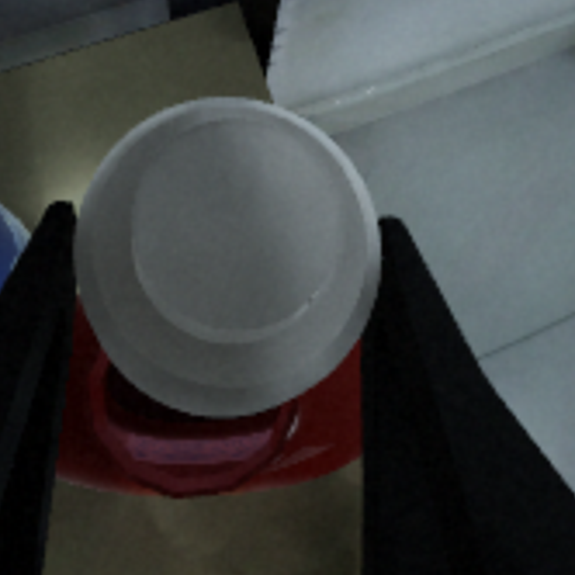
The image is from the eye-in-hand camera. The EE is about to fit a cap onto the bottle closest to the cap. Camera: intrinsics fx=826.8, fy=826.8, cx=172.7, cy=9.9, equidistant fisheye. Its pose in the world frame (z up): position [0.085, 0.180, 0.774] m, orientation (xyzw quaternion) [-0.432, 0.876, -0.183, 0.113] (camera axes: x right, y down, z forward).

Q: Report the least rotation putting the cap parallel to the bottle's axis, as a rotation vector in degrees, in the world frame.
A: [-4, -2, 0]

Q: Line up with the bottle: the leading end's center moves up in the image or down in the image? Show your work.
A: Leading end at (221, 272), bottle at (190, 393)
Gap along the axis ≈ 23.9 mm
Pushed straight on, it lands at (219, 286)
Its miss has a component of 107.0 px up in the image
Scale that way ≈ 5.22 px/mm
Offset = 107.0 / 5.22 = 20.5 mm
So: Down

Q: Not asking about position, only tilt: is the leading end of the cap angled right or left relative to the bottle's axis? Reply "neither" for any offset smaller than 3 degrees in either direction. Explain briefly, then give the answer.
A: Leading end at (221, 272)
30 mm back along its center line: (233, 227)
If it were straight, that would be at (225, 245)
The difference has a component of 7.9 px right
At about 7.92 px/mm, that's 7.9 / 7.92 = 1.0 mm
Its back end leans asin(1.0 / 30) = 2° that way, so its leading end points left
So: neither

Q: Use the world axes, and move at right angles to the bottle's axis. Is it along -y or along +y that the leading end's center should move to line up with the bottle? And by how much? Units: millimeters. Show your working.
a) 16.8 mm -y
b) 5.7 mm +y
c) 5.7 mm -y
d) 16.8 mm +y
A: Move right ≈ -5.6 mm, along [-0.60, -0.80, 0.00]
Move down in the image ≈ 20.5 mm, along [-0.80, 0.60, 0.00]
y: -5.6 × -0.8 + 20.5 × 0.6 = 16.8 mm
So: d

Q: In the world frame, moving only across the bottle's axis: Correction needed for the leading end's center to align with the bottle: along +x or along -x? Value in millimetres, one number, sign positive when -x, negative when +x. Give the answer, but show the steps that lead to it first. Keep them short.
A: Move right ≈ -5.6 mm, along [-0.60, -0.80, 0.00]
Move down in the image ≈ 20.5 mm, along [-0.80, 0.60, 0.00]
x: -5.6 × -0.6 + 20.5 × -0.8 = -13.0 mm
So: 13.0

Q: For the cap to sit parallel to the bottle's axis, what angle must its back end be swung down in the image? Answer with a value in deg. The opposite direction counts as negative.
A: 4

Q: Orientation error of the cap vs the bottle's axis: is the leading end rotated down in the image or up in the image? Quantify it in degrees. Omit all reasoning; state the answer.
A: 4 degrees down

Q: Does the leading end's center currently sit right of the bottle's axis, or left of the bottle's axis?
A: Right

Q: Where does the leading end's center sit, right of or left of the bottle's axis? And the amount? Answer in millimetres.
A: 5.6 mm right

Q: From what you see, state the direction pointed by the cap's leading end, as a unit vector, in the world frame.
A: [-0.04, 0.07, -1.00]
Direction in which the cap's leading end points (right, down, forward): [0.01, 0.49, 0.87]
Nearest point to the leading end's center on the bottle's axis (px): (187, 398)
